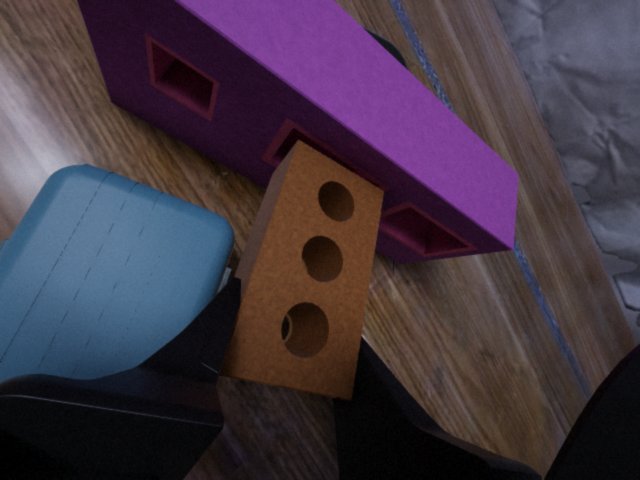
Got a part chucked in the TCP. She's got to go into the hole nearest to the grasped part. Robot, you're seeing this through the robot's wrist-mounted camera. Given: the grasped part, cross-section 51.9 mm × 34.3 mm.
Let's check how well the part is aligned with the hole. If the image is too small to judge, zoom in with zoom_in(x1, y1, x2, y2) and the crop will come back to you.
zoom_in(140, 0, 520, 380)
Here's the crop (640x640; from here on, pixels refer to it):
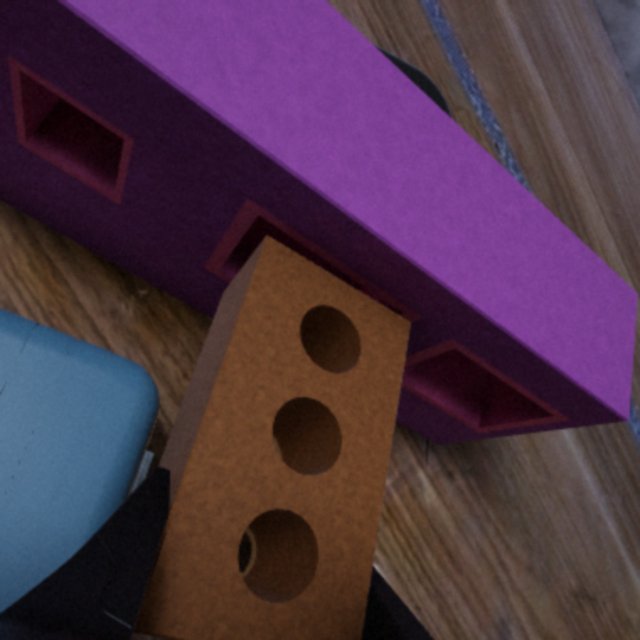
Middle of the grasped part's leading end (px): [315, 306]
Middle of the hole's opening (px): [307, 291]
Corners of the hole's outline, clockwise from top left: [258, 214], [404, 313], [342, 345], [218, 270]
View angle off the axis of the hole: 56 degrees
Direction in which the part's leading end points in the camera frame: [0.22, -0.89, 0.40]
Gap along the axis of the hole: 4.6 mm
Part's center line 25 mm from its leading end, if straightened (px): [290, 373]
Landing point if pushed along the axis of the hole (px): [319, 295]
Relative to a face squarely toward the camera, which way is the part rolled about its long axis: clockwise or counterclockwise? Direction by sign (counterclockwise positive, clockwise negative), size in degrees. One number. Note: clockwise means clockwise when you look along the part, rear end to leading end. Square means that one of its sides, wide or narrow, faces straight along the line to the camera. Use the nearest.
-23
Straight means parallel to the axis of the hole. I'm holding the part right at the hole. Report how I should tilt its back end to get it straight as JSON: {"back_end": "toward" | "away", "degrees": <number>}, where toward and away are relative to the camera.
{"back_end": "away", "degrees": 4}
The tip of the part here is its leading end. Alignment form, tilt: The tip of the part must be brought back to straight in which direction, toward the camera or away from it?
The tip must be brought back 4° toward the camera.
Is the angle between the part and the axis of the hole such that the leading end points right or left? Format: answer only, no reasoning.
Left
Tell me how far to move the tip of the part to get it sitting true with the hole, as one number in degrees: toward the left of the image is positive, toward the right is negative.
-5°
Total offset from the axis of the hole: 4.0 mm
